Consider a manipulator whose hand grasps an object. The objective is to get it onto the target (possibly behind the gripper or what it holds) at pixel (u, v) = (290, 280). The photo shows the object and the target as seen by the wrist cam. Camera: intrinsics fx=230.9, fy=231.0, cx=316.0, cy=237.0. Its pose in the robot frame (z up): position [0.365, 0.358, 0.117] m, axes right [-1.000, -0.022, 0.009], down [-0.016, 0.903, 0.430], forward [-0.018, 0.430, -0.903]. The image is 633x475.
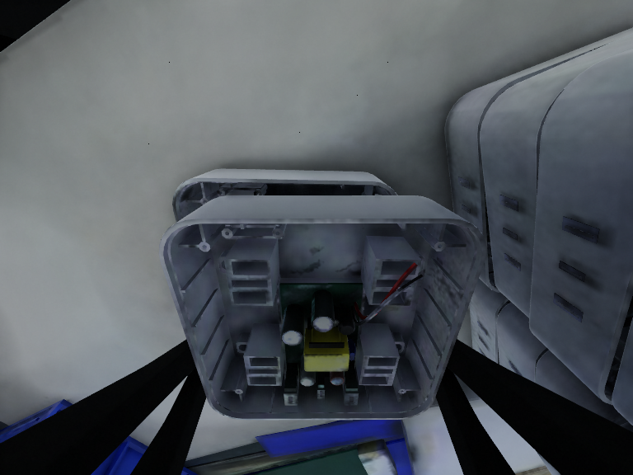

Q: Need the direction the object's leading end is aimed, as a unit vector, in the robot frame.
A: [-0.01, 0.00, -1.00]
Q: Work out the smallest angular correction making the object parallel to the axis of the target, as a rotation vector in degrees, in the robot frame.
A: [0, 0, 0]
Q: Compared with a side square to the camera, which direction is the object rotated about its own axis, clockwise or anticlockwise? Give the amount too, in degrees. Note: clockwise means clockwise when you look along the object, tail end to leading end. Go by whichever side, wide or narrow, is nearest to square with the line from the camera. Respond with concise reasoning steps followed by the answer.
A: Across its leading end, its midline runs from (215, 298) to (424, 298)
Square to the camera, that would run from (216, 300) to (425, 295)
So it's rolled about 2° clockwise
Answer: Clockwise, 2°
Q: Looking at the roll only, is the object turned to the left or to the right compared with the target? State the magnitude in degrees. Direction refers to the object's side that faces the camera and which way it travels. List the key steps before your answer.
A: Across its leading end, its midline runs from (215, 298) to (424, 298)
Matched to the target, that would run from (215, 296) to (424, 300)
So it's rolled about 1° to the left
Answer: Left, 1°
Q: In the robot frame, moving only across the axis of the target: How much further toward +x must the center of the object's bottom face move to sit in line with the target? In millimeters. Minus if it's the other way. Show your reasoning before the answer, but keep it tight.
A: Move to the right ≈ -14.3 mm, along [-1.00, 0.05, 0.00]
Move further from the camera ≈ -2.5 mm, along [0.05, 1.00, 0.00]
x: -14.3 × -1.0 + -2.5 × 0.05 = 14.2 mm
Answer: 14.2
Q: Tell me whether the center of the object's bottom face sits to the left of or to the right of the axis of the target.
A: Right
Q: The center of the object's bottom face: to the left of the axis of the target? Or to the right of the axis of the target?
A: Right
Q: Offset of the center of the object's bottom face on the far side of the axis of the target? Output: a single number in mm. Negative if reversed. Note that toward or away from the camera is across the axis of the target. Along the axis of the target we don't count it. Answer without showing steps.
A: 2.5
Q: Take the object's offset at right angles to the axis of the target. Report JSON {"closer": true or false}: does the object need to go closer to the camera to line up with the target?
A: {"closer": true}
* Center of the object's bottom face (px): (320, 298)
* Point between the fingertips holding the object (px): (320, 334)
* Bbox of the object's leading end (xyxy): [191, 194, 451, 368]
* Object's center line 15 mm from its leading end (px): (321, 324)
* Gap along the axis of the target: 9.0 mm
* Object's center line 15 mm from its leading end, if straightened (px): (321, 324)
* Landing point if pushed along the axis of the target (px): (320, 285)
